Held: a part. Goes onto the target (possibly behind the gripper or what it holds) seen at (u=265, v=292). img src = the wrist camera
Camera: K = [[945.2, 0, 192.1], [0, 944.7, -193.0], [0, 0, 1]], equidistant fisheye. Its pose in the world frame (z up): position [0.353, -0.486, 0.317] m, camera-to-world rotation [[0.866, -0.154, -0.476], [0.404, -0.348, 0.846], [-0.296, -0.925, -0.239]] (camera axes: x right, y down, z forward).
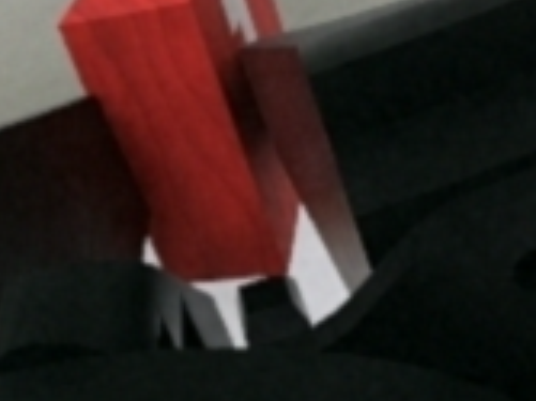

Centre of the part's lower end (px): (248, 200)
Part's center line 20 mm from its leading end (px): (212, 105)
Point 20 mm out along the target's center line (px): (234, 213)
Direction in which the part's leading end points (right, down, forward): [0.30, 0.93, 0.21]
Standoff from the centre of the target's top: 21.6 mm
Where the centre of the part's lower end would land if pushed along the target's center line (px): (280, 286)
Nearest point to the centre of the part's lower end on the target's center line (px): (231, 206)
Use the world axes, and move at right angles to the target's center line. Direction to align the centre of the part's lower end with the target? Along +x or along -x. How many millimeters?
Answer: 2.3 mm -x
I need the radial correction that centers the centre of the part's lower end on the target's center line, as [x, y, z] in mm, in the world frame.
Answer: [-2.3, -1.7, 0.0]
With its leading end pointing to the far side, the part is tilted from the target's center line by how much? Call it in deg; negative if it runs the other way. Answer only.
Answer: -1.6
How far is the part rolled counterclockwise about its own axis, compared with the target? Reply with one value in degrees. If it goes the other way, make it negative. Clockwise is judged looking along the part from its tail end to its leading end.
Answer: -13.4
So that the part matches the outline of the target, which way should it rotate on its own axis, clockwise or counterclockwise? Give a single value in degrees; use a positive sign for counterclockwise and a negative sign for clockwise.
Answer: 13.4
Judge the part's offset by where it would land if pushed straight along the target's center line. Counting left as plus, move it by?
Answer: 2.9 mm
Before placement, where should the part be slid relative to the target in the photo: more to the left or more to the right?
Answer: It should be slid more to the left.
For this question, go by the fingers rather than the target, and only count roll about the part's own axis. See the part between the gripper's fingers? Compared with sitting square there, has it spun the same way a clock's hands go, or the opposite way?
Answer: It has spun the same way as a clock's hands, by 14.2°.
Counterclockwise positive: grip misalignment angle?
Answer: -14.2°
